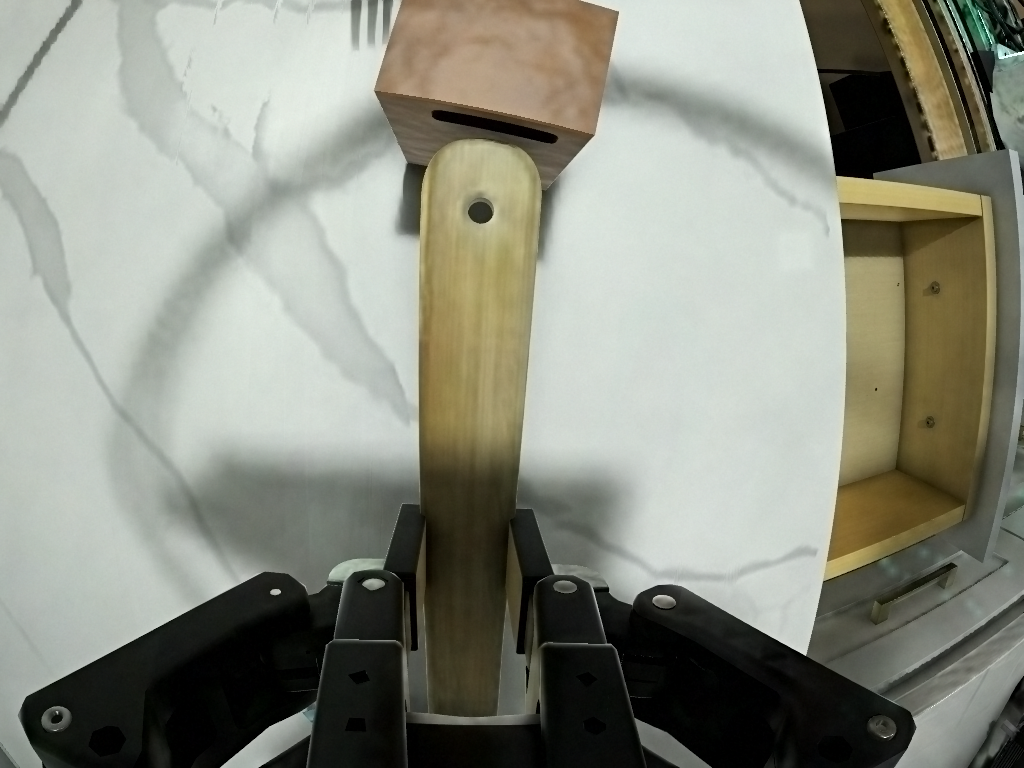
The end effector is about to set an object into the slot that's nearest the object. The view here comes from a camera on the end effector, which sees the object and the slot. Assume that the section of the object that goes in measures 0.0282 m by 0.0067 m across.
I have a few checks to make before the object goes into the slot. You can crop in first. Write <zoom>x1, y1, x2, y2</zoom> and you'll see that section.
<zoom>210, 60, 690, 540</zoom>
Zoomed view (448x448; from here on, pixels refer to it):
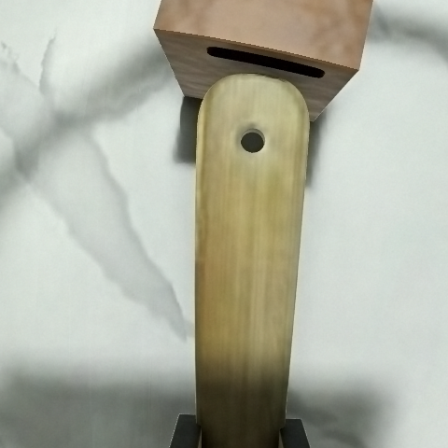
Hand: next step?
Swing the object's rear end 8.5° left, pivoting on its leading end. Move the object 1.4 mm right and 3.8 mm towards the camera. Then push it straight in.
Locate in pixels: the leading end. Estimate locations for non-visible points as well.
[256, 74]
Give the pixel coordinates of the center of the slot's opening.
[265, 61]
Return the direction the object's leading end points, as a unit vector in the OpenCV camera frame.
[0.06, -0.98, -0.20]
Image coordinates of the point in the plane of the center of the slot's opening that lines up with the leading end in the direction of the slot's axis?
[259, 64]
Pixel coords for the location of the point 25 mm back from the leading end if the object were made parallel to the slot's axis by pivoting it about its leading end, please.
[235, 167]
